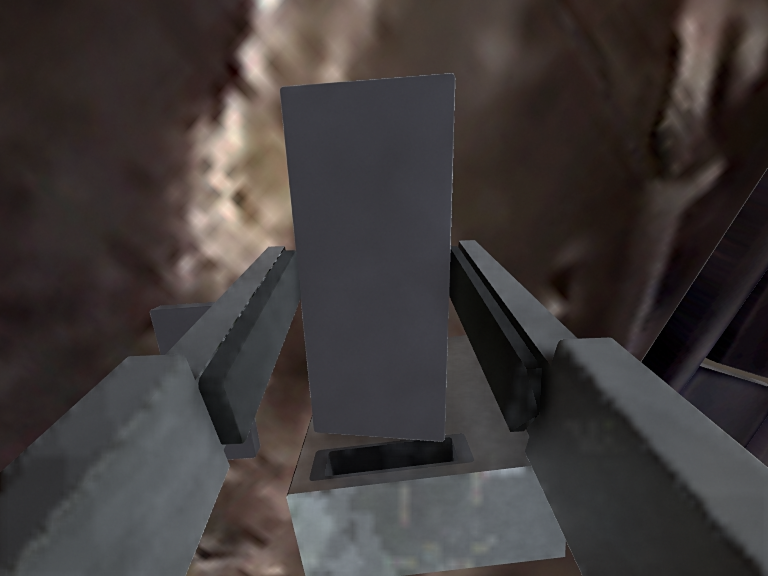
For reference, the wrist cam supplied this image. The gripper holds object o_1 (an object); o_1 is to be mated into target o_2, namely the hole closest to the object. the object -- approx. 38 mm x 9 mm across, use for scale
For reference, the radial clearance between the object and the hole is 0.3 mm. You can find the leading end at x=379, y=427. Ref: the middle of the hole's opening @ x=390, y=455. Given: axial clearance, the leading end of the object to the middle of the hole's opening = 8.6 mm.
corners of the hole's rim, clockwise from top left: x=329, y=451, x=451, y=436, x=459, y=460, x=324, y=476
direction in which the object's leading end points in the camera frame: [0.03, 0.96, 0.26]
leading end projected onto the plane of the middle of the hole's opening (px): x=382, y=451
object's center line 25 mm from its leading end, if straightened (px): x=368, y=351
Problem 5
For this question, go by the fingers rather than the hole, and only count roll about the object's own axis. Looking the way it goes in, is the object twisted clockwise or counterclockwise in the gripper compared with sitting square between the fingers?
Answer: It's twisted clockwise in the gripper.
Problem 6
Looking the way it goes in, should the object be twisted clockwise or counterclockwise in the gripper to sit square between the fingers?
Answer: It should be twisted counterclockwise in the gripper.
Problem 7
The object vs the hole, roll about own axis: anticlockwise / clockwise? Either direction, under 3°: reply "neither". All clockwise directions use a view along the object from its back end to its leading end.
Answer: clockwise
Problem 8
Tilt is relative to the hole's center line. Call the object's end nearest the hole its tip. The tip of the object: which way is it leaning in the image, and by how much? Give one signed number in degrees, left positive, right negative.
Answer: 5°
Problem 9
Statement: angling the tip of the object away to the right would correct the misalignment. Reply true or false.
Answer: true
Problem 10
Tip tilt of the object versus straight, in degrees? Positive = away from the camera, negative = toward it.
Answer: +2°
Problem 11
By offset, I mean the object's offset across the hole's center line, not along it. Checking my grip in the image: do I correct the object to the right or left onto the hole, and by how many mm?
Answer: Right, 2.2 mm
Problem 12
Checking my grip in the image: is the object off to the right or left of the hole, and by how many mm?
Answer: Left, 2.2 mm
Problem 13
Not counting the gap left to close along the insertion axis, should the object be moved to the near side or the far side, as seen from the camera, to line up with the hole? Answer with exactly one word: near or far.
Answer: near
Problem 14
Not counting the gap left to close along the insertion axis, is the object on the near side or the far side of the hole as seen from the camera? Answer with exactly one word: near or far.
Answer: far
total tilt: 5°
